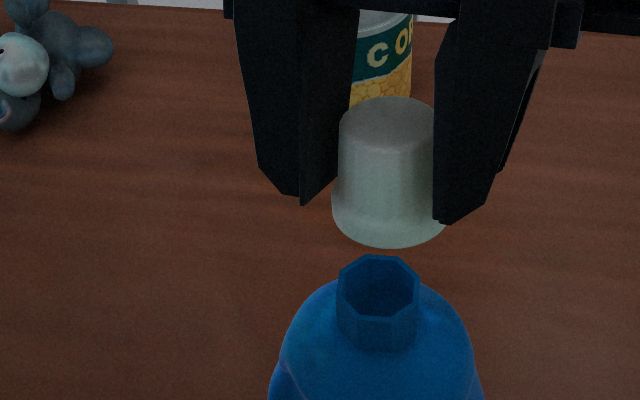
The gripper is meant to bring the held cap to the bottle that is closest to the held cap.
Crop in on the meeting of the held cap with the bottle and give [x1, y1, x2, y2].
[260, 100, 560, 400]
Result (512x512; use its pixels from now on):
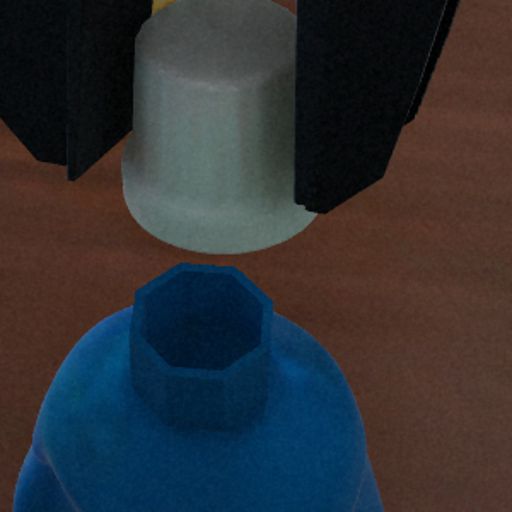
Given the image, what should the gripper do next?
Tilt the held cap's top 8 deg to the near side, pivoting on its bottom. Shift the held cap 2.8 mm left and 5.6 mm to the near side. Then push it straight on.
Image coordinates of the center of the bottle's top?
(201, 318)
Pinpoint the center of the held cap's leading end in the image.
(224, 190)
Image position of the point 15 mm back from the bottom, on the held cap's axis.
(222, 95)
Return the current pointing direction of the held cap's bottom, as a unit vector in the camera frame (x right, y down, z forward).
[0.07, 0.78, 0.63]
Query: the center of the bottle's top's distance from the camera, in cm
18.1 cm
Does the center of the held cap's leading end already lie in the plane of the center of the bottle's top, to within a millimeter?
No
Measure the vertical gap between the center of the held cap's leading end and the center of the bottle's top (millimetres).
20.1 mm
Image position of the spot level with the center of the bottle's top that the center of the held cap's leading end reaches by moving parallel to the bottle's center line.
(222, 286)
